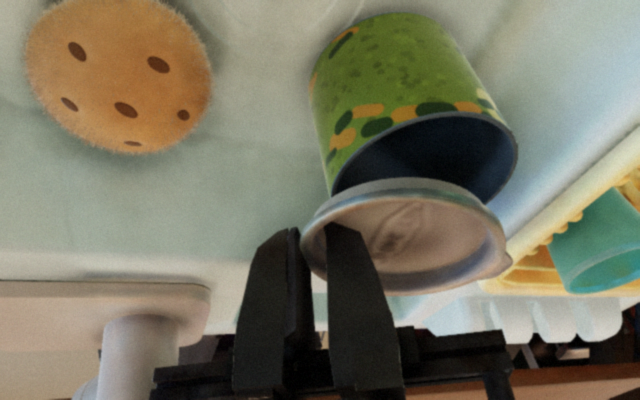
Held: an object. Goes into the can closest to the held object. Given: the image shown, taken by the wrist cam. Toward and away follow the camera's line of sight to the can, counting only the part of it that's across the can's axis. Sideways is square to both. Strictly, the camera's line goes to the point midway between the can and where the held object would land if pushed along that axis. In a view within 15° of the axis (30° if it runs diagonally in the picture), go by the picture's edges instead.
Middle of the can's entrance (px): [423, 186]
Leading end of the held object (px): [399, 231]
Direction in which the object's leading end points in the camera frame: [0.04, -0.81, 0.59]
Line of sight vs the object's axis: 58°
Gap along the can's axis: 10.4 mm
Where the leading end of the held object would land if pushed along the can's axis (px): [391, 207]

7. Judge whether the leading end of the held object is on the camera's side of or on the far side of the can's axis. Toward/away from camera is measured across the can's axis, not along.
Far side

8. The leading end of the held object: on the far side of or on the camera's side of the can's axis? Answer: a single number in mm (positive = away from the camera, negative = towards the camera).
5.6

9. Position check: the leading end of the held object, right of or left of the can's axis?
Left

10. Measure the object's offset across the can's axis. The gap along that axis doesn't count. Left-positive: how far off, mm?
12.6 mm

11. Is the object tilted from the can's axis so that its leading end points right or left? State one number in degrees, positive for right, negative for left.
11

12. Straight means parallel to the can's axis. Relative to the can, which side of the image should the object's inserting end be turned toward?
Left
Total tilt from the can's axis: 11°
